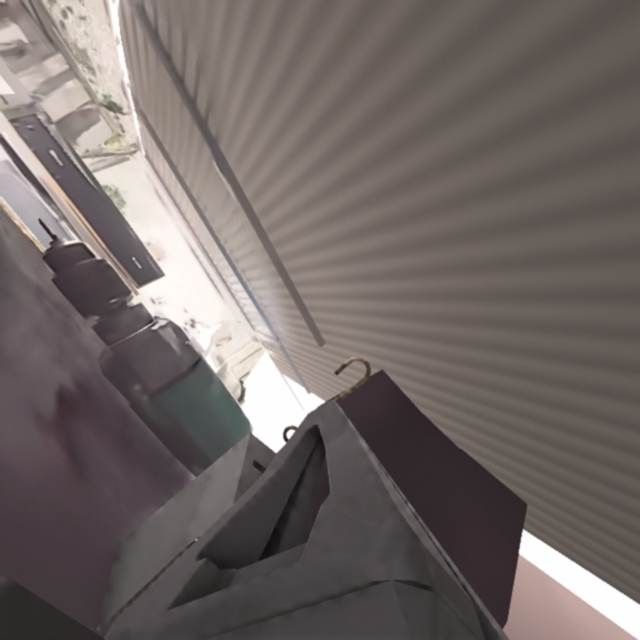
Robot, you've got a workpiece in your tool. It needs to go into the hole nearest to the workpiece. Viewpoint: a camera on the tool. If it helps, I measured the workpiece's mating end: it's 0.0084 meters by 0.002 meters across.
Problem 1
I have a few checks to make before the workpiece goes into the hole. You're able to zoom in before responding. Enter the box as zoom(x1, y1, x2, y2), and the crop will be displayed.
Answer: zoom(240, 400, 340, 500)
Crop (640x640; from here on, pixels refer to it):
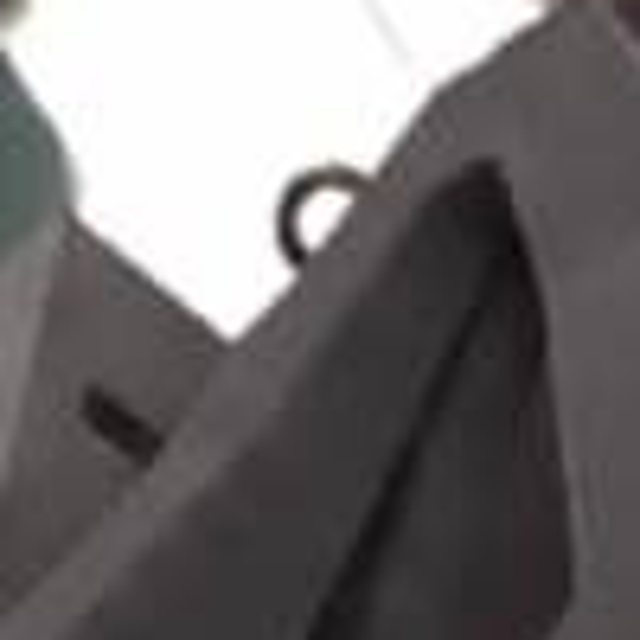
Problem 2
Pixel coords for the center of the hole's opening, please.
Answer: (136, 438)
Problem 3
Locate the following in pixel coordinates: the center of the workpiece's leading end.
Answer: (283, 262)
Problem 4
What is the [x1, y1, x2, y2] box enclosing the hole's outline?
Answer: [82, 384, 188, 492]
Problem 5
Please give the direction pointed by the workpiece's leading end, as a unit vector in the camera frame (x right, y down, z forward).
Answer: [-0.78, 0.63, -0.01]
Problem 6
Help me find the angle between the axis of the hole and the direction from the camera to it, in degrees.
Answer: 55
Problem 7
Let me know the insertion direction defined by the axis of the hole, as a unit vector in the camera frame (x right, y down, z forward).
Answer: [-0.75, 0.66, 0.12]
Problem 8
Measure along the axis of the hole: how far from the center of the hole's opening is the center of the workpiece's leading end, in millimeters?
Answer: 14 mm
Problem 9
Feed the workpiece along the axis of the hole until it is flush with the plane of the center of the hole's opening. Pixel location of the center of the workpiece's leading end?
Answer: (139, 381)
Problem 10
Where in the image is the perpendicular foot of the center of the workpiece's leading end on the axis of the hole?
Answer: (286, 315)
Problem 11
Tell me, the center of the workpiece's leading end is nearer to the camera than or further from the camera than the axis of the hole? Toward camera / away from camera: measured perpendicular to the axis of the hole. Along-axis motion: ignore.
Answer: further
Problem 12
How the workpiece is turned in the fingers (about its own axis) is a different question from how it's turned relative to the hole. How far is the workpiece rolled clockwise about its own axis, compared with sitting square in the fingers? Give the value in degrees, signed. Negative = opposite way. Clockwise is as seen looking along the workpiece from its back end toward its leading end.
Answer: 23
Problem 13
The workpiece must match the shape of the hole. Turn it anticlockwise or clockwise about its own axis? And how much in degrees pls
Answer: 25° anticlockwise
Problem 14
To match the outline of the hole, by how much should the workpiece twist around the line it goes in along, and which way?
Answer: Anticlockwise, 25°.
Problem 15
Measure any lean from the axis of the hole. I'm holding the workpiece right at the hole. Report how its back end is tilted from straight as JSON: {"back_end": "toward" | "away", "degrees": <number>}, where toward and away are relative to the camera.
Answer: {"back_end": "away", "degrees": 8}
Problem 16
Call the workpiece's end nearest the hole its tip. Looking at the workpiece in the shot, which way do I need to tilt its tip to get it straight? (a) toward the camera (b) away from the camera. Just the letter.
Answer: b
